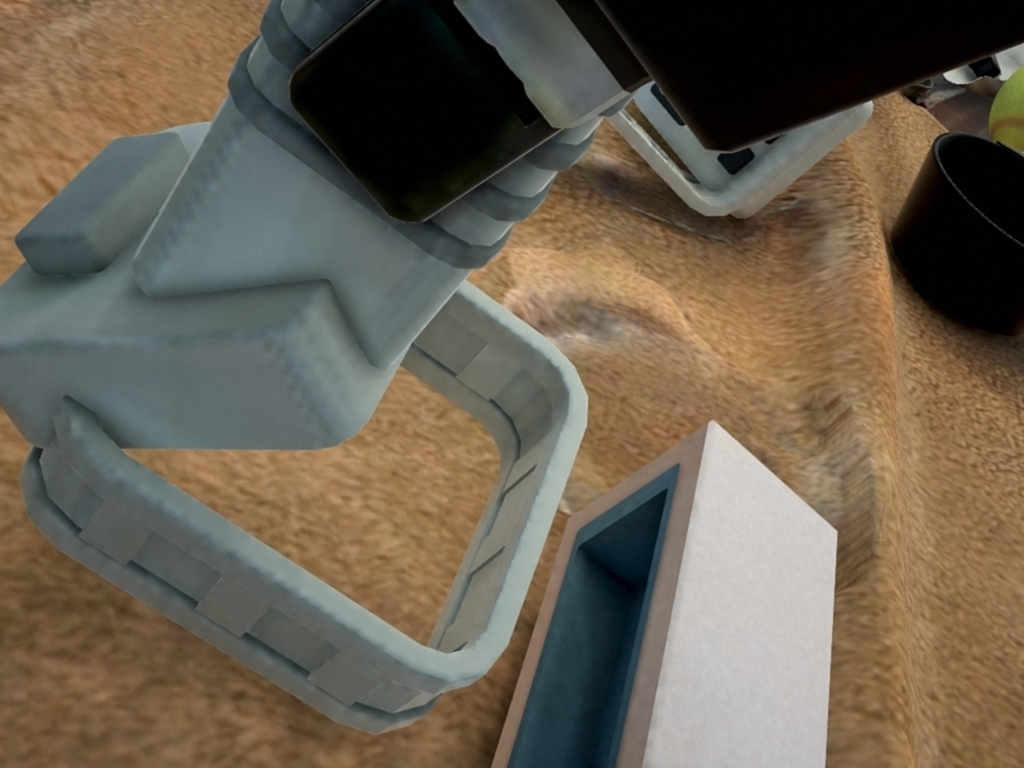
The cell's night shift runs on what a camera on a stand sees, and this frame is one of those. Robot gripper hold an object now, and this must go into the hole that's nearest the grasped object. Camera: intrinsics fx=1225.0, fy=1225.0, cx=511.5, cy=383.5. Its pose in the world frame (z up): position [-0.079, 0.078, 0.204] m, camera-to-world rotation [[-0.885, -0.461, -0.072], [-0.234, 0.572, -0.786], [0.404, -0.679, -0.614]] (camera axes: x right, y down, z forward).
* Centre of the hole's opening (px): (583, 665)
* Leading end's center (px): (513, 555)
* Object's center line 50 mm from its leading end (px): (272, 393)
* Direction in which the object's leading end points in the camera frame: [0.80, 0.57, 0.20]
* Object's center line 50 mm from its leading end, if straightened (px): (289, 373)
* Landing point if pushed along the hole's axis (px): (597, 623)
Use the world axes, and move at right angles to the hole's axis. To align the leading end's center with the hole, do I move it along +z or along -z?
-z
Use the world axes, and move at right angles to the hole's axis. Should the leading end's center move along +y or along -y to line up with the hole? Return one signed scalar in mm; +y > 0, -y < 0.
9.3
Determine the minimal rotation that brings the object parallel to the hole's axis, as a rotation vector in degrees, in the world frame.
[0, -6, -1]
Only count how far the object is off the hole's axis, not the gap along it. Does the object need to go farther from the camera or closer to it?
Closer to the camera, by 6.1 mm.
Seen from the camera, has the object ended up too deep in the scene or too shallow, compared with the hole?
Too deep
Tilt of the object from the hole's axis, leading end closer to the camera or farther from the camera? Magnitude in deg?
Closer, 3°
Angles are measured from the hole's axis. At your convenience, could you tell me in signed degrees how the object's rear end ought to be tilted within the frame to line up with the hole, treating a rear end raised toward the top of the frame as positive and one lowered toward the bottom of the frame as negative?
+5°
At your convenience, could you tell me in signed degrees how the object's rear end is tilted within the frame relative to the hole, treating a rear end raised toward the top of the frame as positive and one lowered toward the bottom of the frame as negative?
-5°
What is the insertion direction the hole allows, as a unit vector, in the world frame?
[-0.96, 0.00, -0.28]
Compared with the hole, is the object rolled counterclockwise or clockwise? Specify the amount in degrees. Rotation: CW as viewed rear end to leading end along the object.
Clockwise, 6°
